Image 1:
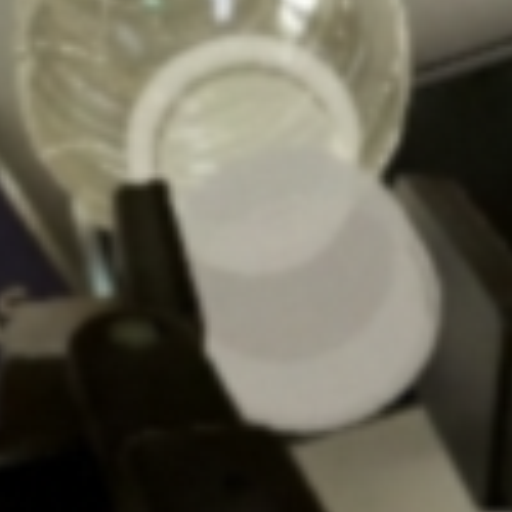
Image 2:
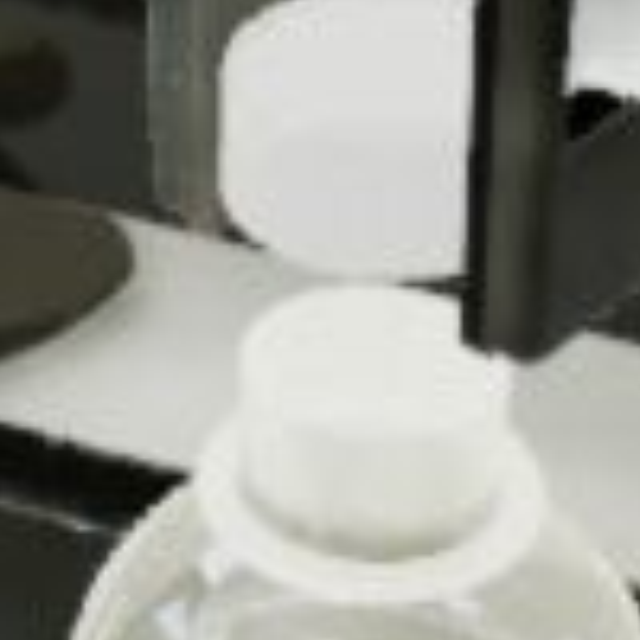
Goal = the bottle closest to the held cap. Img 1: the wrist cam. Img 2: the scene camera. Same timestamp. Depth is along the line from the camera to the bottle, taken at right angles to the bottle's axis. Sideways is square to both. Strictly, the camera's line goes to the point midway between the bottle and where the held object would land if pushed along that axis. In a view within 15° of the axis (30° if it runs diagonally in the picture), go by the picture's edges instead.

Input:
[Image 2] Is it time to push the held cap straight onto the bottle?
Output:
Not yet. Move the held cap 0.9 mm left and 2.1 mm closer to the camera. Then slide it straight on.
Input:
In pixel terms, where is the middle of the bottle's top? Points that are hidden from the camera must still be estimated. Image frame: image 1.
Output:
(260, 189)
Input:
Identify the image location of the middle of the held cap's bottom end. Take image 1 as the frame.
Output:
(286, 264)
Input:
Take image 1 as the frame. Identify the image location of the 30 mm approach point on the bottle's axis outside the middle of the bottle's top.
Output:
(304, 301)
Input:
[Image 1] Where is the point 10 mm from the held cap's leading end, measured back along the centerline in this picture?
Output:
(302, 304)
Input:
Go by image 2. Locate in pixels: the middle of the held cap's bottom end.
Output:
(389, 188)
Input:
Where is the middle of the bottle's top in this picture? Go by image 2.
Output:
(372, 356)
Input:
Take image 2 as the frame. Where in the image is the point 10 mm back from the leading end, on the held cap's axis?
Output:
(392, 88)
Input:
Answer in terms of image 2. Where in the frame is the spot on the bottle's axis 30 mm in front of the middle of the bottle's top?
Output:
(383, 65)
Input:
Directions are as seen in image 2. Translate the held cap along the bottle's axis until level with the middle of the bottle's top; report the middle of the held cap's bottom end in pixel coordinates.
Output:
(383, 344)
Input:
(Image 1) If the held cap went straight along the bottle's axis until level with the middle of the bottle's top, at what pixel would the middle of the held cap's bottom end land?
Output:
(263, 205)
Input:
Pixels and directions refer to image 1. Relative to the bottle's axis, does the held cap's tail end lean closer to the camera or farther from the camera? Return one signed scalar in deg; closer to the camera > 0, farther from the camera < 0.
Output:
0
